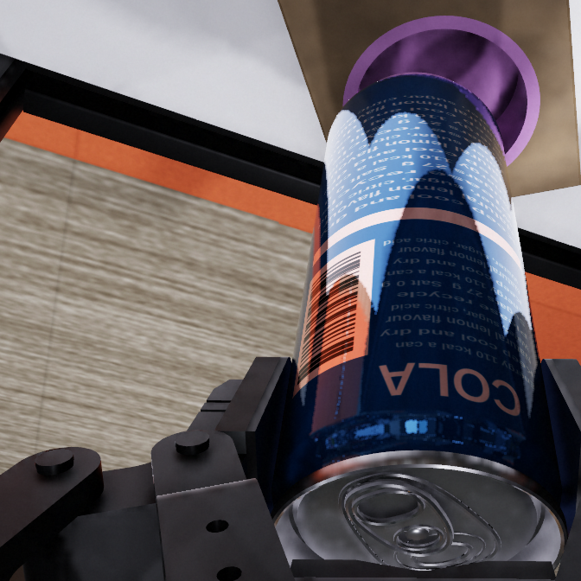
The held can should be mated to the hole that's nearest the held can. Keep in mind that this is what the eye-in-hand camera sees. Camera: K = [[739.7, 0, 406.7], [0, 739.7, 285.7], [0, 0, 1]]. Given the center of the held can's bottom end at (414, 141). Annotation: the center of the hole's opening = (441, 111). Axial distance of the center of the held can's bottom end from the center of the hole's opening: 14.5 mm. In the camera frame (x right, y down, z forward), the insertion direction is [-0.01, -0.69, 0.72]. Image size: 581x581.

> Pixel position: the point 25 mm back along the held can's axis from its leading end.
(414, 188)

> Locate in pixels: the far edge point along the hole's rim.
(444, 181)

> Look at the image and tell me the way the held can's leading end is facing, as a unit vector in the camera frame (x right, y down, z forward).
[0.00, -0.67, 0.74]

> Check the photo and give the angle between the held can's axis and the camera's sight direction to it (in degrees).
31.1°

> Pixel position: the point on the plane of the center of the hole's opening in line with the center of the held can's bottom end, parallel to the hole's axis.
(413, 116)

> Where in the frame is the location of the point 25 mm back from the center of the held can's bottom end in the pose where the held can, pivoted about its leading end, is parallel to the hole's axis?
(416, 190)

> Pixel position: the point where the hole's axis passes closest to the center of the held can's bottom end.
(443, 136)

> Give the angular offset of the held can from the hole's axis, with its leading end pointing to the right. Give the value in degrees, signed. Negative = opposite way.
0.8

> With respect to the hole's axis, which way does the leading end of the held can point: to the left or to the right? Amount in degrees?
right, 0.8°

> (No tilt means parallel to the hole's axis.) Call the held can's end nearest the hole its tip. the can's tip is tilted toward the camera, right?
no

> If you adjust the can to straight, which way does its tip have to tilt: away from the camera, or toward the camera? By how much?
Toward the camera, 1.6 degrees

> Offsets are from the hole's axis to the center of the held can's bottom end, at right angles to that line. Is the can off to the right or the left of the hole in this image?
The left

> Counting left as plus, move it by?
-8.9 mm

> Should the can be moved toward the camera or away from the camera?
toward the camera

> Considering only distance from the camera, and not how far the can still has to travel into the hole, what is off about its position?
It is too far from the camera
